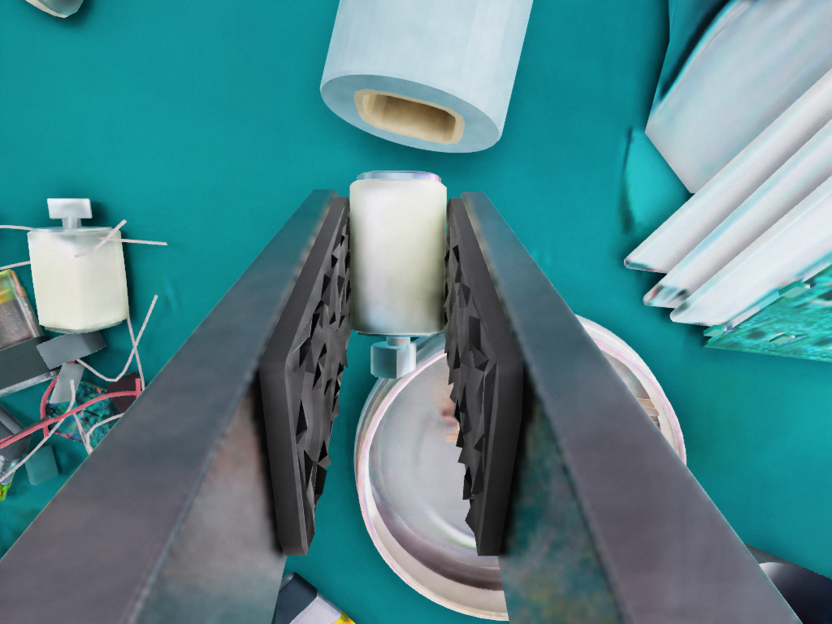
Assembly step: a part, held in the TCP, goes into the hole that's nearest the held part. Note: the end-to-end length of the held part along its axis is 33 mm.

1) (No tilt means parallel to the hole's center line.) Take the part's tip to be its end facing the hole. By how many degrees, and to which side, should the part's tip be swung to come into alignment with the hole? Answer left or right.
13.0 degrees, right
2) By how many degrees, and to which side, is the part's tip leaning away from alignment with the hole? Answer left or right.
13.0 degrees, left
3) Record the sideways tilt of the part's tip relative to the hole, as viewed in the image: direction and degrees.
Left, 13.0°
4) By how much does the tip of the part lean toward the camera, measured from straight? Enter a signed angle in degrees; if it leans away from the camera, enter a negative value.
4.0°
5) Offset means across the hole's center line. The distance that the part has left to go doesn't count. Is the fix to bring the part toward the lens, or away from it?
Away from the lens, 7.6 mm.
